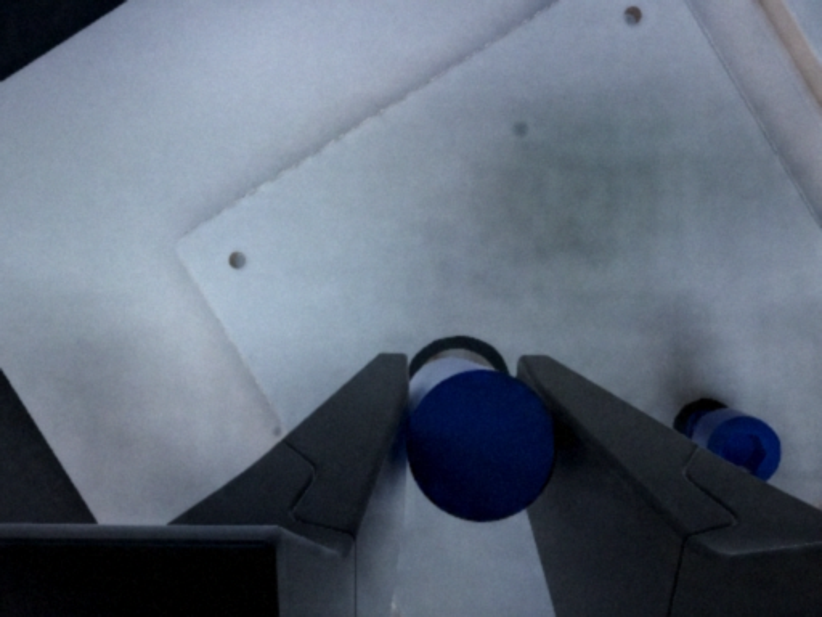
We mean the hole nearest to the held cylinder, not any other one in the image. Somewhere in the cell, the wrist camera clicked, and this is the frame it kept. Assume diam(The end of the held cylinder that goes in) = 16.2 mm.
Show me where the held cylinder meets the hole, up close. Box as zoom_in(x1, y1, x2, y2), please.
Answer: zoom_in(230, 250, 550, 570)
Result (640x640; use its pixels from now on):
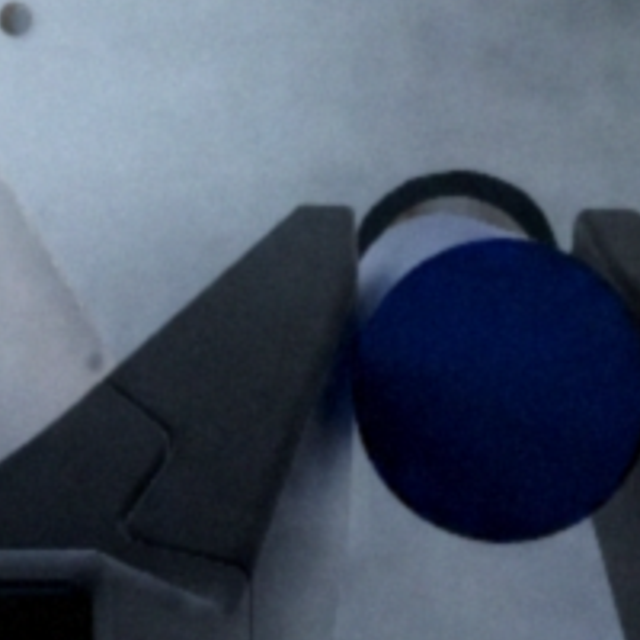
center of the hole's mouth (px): (453, 282)

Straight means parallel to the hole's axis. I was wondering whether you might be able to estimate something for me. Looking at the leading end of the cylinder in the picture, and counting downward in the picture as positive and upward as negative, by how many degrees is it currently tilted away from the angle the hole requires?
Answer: +5.1°

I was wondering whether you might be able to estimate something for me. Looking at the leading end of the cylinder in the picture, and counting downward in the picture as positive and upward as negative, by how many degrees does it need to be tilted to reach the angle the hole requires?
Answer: -5.1°

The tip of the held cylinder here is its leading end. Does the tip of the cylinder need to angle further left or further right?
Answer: Further right

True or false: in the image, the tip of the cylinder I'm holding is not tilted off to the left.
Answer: False

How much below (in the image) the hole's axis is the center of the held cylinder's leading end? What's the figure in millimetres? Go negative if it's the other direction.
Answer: -1.0

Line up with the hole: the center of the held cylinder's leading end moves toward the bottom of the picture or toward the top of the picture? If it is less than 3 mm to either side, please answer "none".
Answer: none
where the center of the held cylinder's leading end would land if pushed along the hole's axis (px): (436, 272)
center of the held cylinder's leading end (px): (442, 307)
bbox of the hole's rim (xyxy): [367, 195, 540, 368]

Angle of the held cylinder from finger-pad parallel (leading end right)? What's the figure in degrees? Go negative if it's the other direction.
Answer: 0.9
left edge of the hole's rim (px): (367, 282)
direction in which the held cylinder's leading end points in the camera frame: [-0.01, 0.04, 1.00]
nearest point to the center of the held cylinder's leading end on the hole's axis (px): (461, 319)
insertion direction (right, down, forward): [0.03, -0.05, 1.00]
